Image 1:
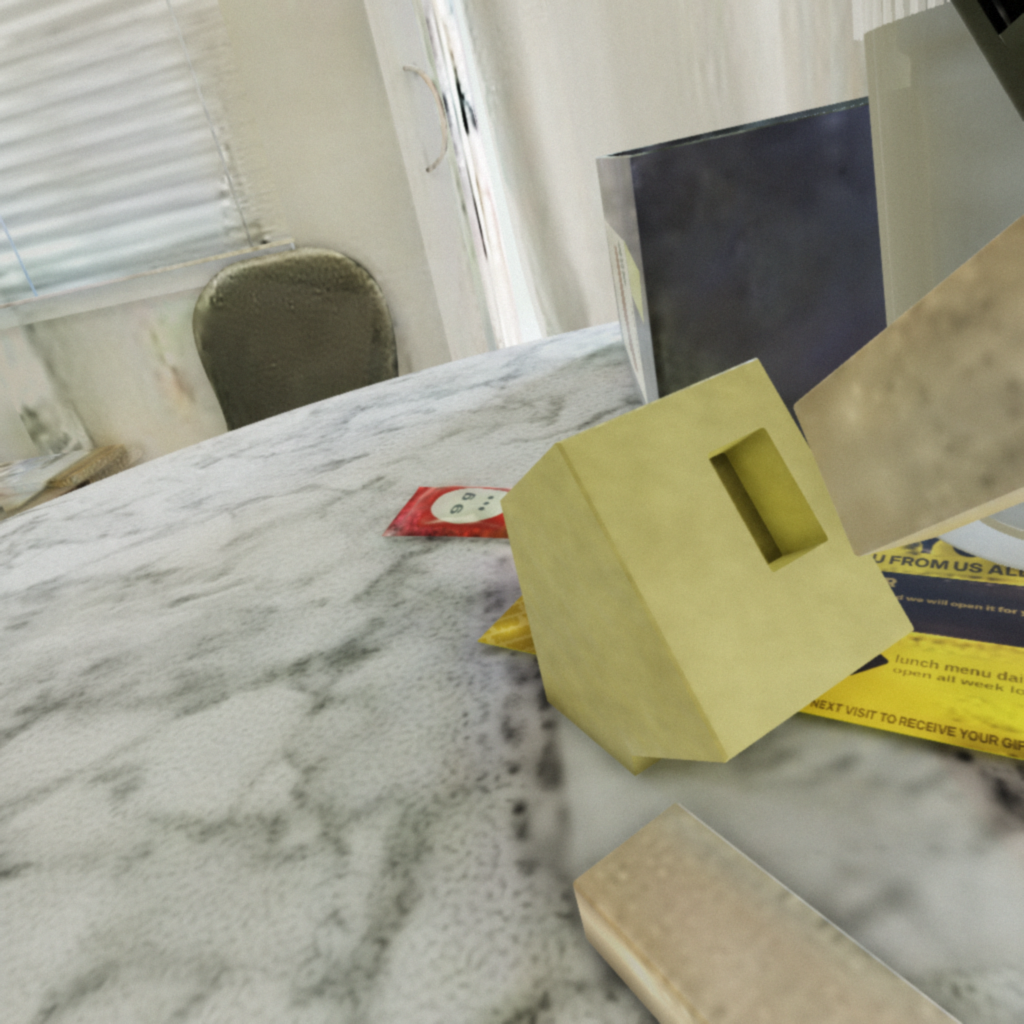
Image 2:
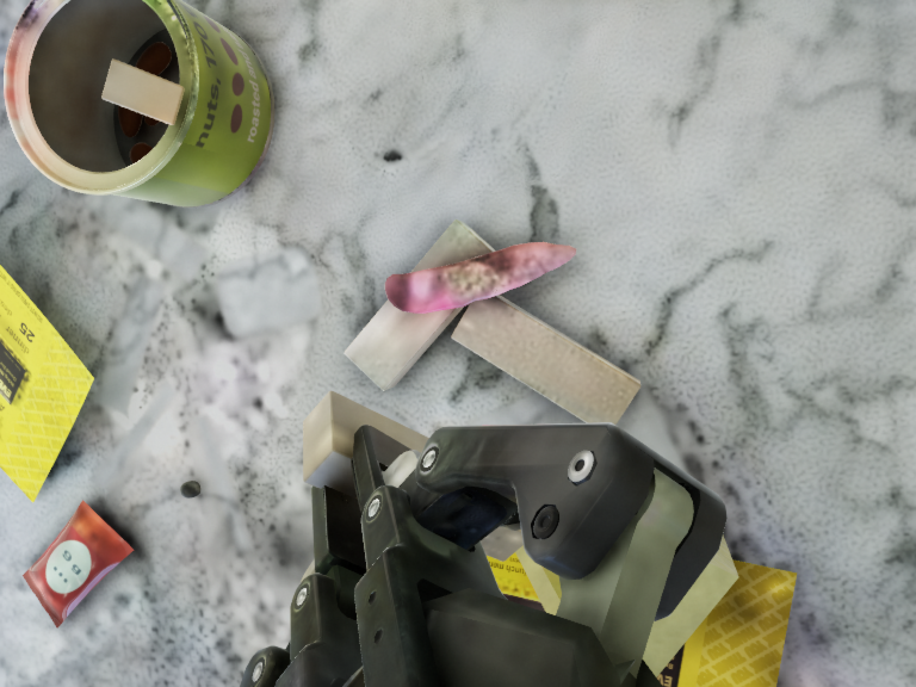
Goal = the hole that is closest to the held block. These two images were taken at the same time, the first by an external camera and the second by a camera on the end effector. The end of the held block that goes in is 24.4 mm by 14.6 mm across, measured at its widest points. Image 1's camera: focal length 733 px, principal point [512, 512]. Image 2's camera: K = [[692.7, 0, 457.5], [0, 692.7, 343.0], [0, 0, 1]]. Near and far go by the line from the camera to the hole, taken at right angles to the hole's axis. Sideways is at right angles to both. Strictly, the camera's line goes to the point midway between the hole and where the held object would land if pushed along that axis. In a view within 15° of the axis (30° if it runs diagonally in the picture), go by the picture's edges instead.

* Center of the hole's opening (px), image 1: [768, 497]
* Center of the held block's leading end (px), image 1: [860, 471]
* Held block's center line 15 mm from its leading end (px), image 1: [935, 426]
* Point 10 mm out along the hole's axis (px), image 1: [802, 481]
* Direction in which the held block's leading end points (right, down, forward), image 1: [-0.21, 0.33, 0.92]
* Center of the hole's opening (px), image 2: [565, 570]
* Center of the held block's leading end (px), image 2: [510, 520]
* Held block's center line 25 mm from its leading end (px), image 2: [453, 494]
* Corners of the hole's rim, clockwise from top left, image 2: [563, 531], [593, 578], [567, 612], [539, 563]
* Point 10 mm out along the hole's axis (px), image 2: [544, 561]
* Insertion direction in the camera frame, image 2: [0.80, 0.44, 0.41]
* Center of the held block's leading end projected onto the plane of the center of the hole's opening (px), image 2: [576, 548]
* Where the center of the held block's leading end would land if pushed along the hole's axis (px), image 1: [742, 523]

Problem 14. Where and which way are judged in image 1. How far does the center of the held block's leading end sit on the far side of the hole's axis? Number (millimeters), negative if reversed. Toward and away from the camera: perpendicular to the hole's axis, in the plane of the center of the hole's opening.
-8

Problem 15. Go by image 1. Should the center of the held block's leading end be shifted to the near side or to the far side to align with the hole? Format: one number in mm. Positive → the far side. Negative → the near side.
+8

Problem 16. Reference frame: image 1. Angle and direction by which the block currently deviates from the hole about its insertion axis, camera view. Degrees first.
14° clockwise

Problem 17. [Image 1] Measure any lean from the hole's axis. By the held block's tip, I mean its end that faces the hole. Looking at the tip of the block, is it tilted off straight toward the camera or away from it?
Away

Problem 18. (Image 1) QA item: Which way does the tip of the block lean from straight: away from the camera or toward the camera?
The tip leans 3° away from the camera.

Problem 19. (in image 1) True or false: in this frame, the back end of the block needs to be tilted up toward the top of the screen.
False

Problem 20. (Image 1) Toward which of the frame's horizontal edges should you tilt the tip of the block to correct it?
Toward the top edge
